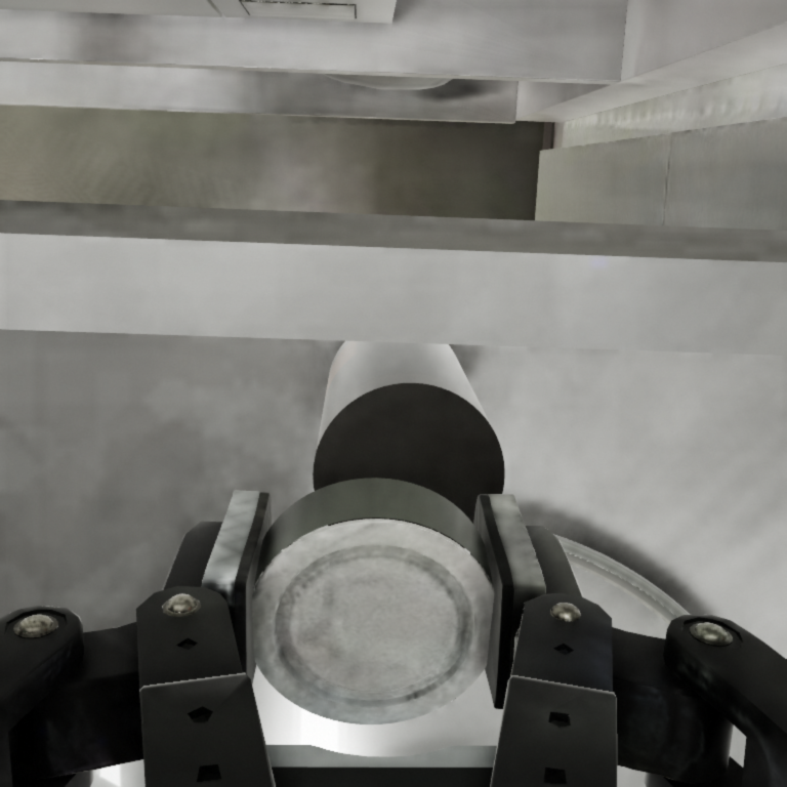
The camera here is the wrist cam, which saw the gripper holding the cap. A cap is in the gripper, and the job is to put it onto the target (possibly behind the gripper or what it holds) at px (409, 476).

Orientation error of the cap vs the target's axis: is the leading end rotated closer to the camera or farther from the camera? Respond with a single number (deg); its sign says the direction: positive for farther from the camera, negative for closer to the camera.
-12

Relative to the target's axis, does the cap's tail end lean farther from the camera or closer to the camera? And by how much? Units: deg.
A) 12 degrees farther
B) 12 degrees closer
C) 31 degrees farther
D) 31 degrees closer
A

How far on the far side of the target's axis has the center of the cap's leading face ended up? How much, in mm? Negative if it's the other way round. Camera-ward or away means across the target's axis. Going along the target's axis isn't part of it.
5.4

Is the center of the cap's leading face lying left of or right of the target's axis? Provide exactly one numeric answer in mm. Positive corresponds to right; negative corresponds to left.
-8.6

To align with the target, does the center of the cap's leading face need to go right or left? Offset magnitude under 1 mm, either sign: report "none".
right

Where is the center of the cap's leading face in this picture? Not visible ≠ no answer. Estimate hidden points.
[372, 580]

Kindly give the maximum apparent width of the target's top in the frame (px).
193

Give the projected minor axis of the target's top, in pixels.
182

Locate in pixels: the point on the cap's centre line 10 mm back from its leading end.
[373, 617]

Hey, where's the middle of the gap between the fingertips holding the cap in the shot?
[371, 532]

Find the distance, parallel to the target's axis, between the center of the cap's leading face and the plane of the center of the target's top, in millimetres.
37.6 mm

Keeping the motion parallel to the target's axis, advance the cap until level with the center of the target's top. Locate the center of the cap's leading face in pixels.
[370, 505]

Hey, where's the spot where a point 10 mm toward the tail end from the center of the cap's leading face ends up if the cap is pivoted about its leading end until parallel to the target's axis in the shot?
[373, 606]
